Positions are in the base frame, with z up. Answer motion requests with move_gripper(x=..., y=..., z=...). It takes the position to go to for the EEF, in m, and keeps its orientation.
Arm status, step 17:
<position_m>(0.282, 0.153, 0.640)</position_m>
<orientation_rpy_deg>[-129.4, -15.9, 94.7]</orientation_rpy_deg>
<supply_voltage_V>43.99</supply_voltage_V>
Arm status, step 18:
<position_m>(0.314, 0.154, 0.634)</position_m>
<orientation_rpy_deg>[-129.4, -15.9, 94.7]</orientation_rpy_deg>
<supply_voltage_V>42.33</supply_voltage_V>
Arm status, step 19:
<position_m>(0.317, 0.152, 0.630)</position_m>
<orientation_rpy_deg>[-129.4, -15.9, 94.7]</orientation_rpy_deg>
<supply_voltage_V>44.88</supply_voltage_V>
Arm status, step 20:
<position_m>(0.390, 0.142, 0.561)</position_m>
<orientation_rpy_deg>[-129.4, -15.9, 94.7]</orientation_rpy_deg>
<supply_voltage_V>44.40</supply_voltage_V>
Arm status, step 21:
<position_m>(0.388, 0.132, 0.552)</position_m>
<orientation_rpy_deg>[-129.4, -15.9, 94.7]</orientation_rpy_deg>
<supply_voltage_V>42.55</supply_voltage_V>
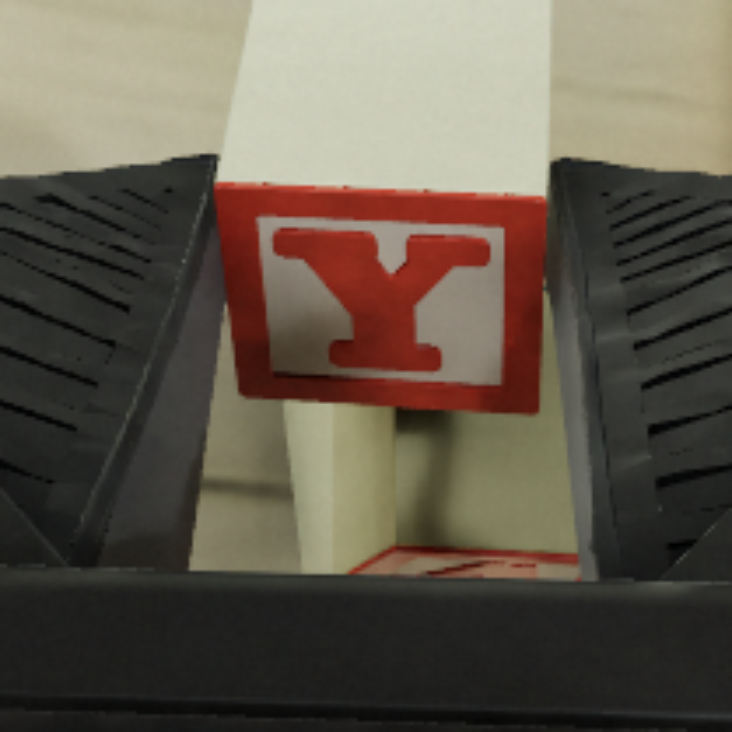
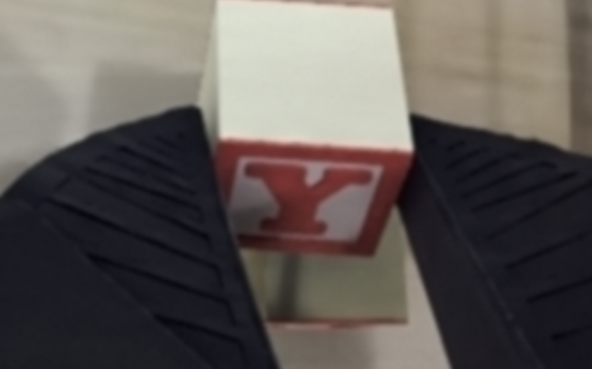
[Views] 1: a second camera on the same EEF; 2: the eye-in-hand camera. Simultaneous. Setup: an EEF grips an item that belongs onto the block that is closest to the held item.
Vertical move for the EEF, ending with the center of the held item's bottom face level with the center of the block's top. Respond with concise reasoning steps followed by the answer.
Now at (0.388, 0.132, 0.552)
Move by (0.000, 0.000, -0.013)
x: 0.388 + 0.000 = 0.388
y: 0.132 + 0.000 = 0.132
z: 0.552 - 0.013 = 0.539
So: move_gripper(x=0.388, y=0.132, z=0.539)

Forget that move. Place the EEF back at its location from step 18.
move_gripper(x=0.314, y=0.154, z=0.634)

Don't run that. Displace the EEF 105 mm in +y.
move_gripper(x=0.388, y=0.237, z=0.552)
